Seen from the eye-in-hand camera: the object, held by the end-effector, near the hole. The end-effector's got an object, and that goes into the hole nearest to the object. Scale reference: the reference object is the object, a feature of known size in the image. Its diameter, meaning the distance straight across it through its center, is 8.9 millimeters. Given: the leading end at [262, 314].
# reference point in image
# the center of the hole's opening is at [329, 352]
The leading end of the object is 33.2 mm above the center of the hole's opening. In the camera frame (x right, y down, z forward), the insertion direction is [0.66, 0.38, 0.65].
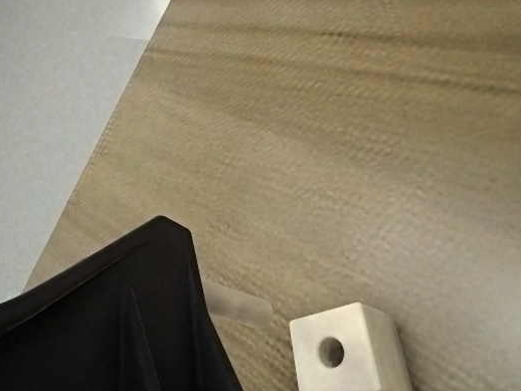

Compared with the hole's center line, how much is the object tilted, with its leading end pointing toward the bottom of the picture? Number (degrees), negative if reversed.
+1
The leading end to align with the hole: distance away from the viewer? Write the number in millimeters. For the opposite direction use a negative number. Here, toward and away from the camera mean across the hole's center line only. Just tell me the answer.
-6.7
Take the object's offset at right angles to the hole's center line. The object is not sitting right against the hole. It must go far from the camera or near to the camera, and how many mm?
Near to the camera, by 6.7 mm.
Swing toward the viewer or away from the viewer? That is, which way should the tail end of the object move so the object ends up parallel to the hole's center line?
Toward
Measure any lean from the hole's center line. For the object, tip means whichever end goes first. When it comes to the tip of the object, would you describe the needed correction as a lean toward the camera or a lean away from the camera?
Away
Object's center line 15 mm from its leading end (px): [230, 304]
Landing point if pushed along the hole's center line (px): [316, 330]
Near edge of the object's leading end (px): [273, 317]
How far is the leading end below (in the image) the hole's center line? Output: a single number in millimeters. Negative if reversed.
-5.9
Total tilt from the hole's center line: 4°
